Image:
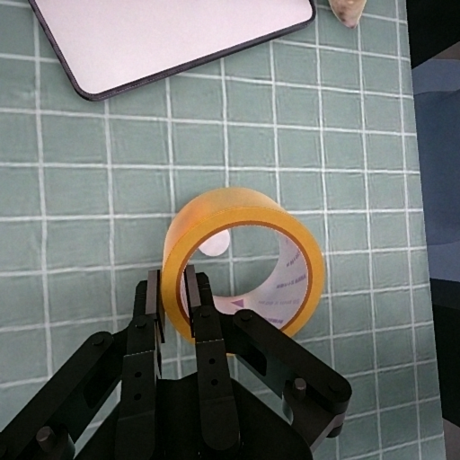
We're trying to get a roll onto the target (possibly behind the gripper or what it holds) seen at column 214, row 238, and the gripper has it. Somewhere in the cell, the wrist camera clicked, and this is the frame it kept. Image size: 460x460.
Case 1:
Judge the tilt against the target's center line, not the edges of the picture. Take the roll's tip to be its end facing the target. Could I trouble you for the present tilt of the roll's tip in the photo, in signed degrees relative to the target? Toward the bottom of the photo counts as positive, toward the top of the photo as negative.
-19.7°
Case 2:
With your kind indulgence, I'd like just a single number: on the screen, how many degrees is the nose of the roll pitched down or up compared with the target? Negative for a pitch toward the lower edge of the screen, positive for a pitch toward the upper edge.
+19.7°
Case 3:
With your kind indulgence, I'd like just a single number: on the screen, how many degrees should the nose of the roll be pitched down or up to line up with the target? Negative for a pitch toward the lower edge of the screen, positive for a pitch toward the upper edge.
-19.7°
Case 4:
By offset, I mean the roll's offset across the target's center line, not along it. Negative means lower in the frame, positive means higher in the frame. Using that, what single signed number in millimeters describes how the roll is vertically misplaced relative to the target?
-9 mm
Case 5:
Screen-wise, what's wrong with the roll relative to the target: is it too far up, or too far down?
It's too far down on the screen.
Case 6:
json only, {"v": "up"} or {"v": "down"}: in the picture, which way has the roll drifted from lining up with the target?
{"v": "down"}
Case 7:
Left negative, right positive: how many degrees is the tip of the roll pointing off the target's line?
7.1°
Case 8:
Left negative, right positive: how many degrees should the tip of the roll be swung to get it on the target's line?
-7.1°
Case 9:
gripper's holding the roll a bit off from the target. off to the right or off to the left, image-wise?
to the right
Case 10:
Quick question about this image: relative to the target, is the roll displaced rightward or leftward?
It's displaced rightward.
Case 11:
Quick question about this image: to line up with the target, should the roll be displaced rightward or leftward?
It should be displaced leftward.
